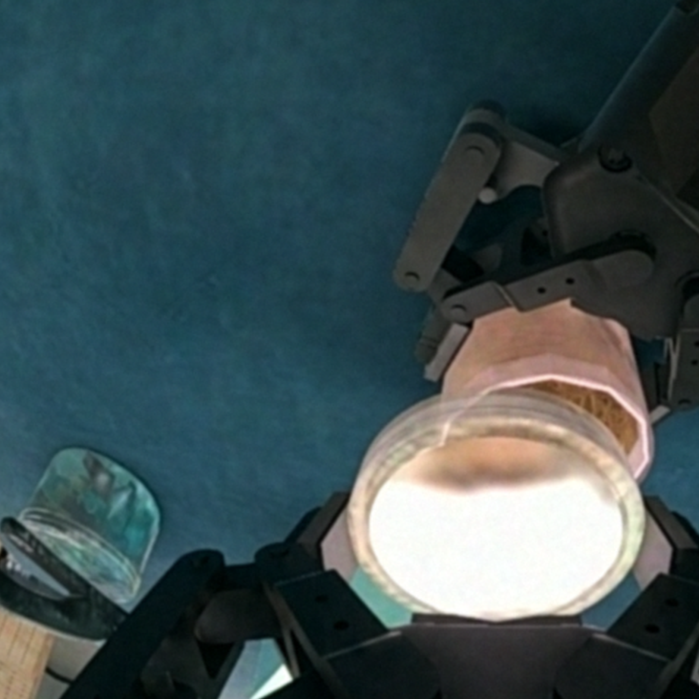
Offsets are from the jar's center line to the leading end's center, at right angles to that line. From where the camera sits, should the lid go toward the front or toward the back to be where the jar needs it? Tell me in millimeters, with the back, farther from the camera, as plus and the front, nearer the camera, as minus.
+11 mm
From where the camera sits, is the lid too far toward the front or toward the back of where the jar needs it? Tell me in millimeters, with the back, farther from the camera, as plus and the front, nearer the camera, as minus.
-11 mm
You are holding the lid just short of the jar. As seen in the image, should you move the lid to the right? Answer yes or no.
Yes
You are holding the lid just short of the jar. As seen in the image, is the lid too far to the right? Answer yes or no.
No
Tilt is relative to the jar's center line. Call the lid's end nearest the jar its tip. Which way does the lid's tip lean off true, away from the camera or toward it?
Away
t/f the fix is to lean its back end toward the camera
false
